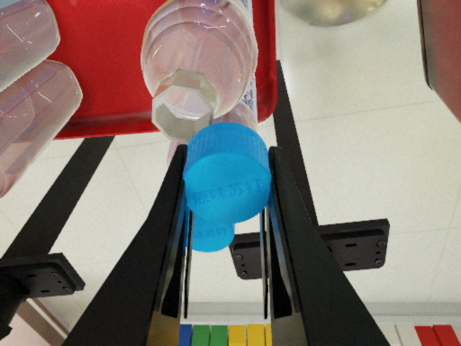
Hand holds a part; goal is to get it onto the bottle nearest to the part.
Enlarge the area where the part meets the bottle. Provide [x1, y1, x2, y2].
[120, 50, 350, 280]
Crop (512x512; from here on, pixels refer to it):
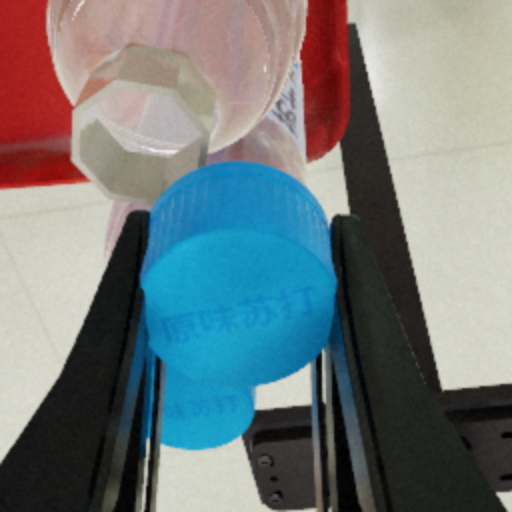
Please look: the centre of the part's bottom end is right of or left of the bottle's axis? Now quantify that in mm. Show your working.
Leading end at (237, 245), bottle at (139, 147)
Gap along the axis ≈ 14.9 mm
Pushed straight on, it lands at (240, 198)
Its miss has a component of 108.0 px right
Scale that way ≈ 5.59 px/mm
Offset = 108.0 / 5.59 = 19.3 mm
=> right, 19.3 mm
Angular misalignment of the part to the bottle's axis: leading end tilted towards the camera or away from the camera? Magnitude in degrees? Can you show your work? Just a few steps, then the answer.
If it were straight, the part would be seen about 36° from end-on
It's seen about 32° from end-on
Its tail end leans 36 - 32 = 4° towards the camera, so its leading end points away from the camera
=> away, 4 deg
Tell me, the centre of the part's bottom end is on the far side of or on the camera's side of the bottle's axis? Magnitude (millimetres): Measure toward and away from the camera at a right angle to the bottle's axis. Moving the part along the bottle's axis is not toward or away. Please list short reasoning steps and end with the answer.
Leading end at (237, 245), bottle at (139, 147)
Gap along the axis ≈ 14.9 mm
Pushed straight on, it lands at (240, 198)
Its miss has a component of 31.2 px away from the camera
Scale that way ≈ 4.81 px/mm
Offset = 31.2 / 4.81 = 6.5 mm
=> far side, 6.5 mm
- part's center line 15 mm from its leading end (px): (238, 298)
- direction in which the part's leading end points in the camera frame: [-0.02, -0.57, 0.82]
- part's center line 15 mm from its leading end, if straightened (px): (232, 302)
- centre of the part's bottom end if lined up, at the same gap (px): (126, 192)
